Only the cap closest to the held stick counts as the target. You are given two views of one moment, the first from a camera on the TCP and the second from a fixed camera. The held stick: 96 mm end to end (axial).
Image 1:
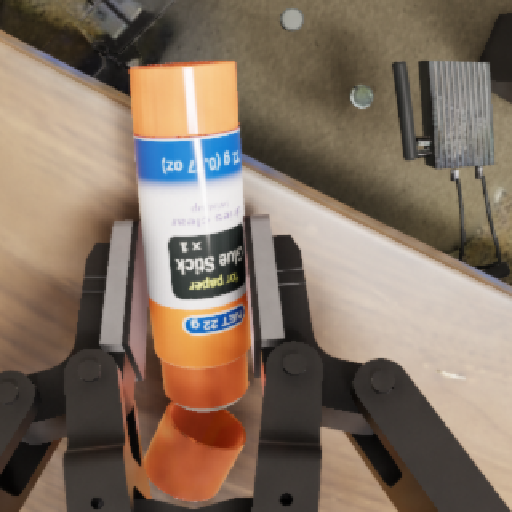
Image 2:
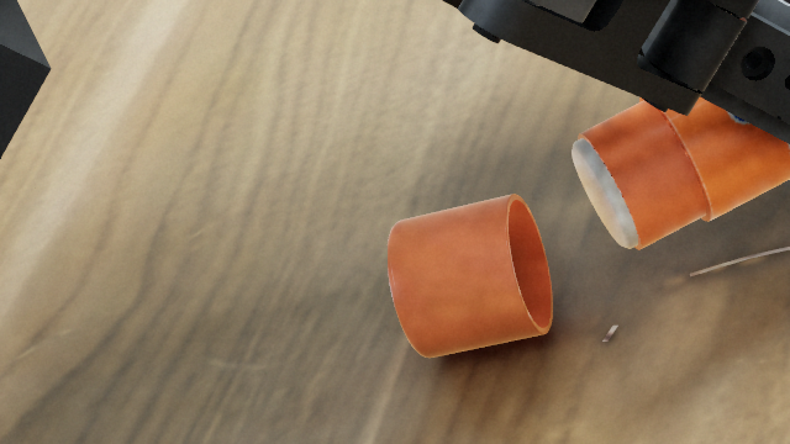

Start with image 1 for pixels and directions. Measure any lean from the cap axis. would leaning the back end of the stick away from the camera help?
yes
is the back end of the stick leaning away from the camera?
no
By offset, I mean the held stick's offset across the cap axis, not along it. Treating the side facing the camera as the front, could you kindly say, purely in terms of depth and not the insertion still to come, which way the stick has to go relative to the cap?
Toward the back
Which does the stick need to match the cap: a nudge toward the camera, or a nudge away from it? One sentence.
It needs a nudge away from the camera.
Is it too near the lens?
Yes
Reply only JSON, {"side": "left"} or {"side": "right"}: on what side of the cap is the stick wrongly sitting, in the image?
{"side": "left"}
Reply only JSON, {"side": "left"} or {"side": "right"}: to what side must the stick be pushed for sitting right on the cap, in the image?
{"side": "right"}
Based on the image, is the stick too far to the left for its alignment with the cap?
Yes
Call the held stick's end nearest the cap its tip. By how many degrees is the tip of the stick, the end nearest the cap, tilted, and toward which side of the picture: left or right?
24° to the right
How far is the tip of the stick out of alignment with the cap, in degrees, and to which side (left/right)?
24 degrees, right
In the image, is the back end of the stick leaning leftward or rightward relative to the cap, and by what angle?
Leftward, 24°
